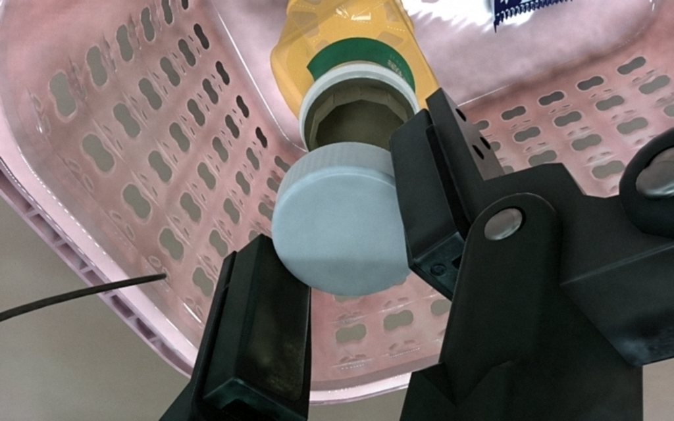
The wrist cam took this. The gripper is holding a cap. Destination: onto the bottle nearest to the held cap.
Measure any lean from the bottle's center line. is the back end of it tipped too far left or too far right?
left
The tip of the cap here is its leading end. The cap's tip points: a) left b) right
b
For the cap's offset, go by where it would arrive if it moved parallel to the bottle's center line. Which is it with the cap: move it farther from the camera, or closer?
Move it farther from the camera, 0.7 mm.
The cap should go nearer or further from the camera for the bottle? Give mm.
Further, 0.7 mm.
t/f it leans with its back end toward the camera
true
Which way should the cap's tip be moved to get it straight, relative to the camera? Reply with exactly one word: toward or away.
toward
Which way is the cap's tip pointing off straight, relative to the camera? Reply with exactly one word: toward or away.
away
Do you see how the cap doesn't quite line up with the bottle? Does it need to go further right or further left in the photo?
It needs to go further right.
